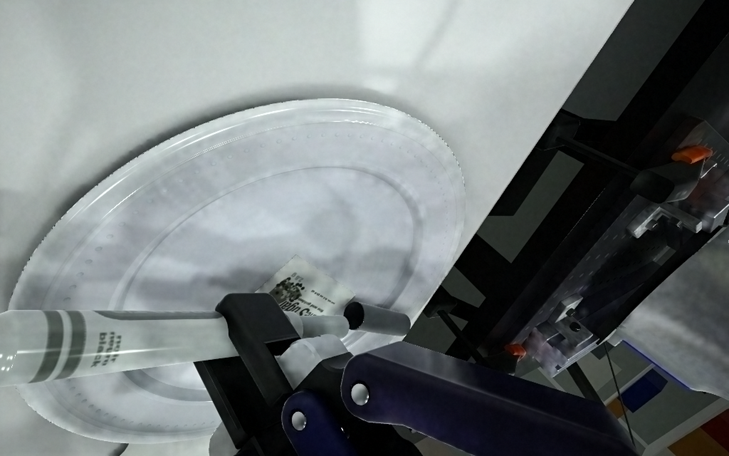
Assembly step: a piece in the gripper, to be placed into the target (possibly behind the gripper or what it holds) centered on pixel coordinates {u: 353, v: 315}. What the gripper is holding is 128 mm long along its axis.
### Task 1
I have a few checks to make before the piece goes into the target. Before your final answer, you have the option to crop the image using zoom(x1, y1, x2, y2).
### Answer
zoom(260, 250, 410, 400)
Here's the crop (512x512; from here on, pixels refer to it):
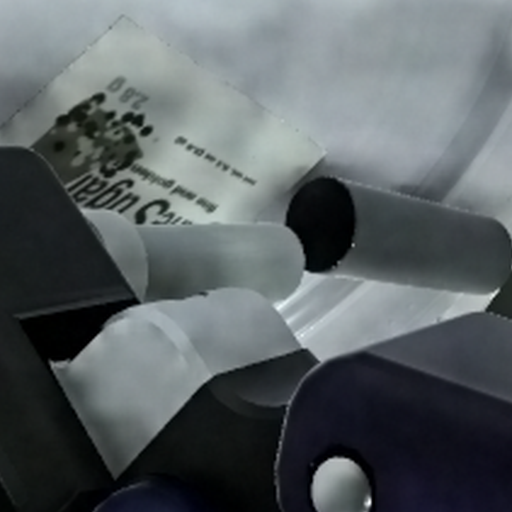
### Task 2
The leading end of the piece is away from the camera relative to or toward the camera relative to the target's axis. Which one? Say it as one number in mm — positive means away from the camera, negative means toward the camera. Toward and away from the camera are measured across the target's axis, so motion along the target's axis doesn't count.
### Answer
-2.7
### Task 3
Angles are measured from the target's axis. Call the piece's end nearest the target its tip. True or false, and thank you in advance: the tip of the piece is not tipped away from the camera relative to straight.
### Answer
False
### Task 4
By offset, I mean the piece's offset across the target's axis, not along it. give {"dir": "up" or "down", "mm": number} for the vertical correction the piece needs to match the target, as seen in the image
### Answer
{"dir": "up", "mm": 6.5}
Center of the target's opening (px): [319, 224]
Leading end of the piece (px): [272, 262]
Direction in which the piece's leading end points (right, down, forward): [0.49, 0.21, 0.85]
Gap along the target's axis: 11.9 mm
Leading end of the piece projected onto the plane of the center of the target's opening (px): [325, 270]
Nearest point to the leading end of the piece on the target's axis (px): [267, 213]
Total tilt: 11 deg
